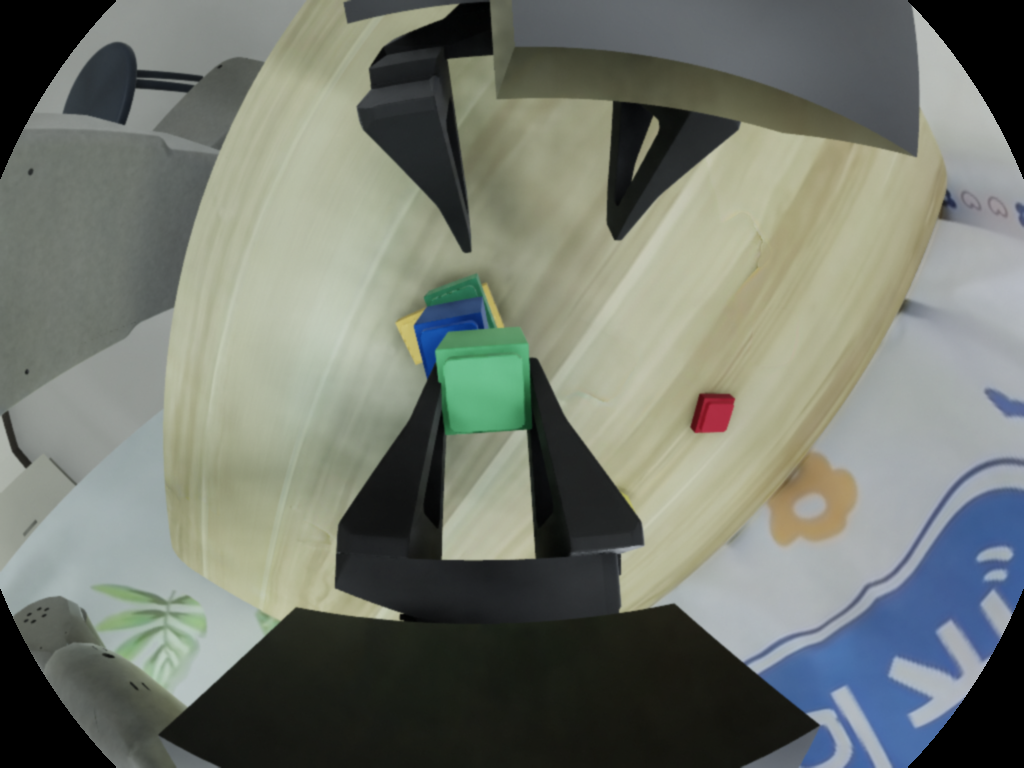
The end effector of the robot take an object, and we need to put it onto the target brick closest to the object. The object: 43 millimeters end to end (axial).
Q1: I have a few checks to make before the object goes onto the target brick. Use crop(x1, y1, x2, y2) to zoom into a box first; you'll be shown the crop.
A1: crop(340, 260, 540, 460)
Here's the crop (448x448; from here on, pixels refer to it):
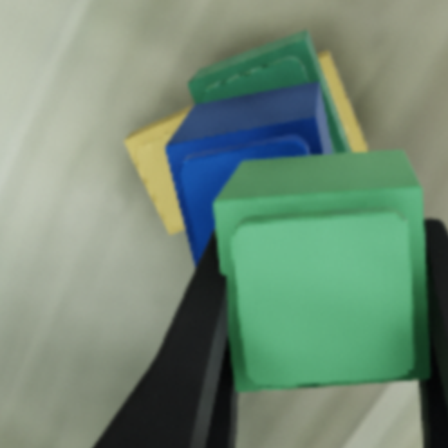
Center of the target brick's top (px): (252, 211)
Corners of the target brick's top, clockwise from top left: (174, 161), (305, 137), (329, 260), (204, 281)
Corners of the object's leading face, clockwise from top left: (240, 160), (403, 148), (411, 303), (256, 314)

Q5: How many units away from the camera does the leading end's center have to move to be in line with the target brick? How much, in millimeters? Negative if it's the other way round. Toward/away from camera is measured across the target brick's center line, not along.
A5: -1

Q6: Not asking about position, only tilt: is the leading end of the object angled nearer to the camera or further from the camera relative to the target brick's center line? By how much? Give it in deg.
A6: Further, 7°

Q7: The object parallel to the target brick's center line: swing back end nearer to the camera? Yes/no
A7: No

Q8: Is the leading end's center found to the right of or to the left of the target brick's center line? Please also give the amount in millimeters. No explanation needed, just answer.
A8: Right, 16 mm
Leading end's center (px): (328, 233)
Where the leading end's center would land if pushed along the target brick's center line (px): (328, 224)
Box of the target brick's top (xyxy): [174, 137, 329, 281]
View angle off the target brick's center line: 21°
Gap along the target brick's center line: 5 mm

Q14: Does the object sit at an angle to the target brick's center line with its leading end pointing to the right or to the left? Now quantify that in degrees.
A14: Right, 1°
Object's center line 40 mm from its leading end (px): (324, 297)
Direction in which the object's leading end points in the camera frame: [-0.05, -0.29, 0.95]

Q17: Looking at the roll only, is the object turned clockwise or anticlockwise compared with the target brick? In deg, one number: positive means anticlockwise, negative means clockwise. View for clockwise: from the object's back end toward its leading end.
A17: -6

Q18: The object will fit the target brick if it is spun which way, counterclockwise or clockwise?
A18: counterclockwise

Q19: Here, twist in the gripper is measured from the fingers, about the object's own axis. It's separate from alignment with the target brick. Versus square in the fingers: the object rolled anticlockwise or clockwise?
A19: Anticlockwise
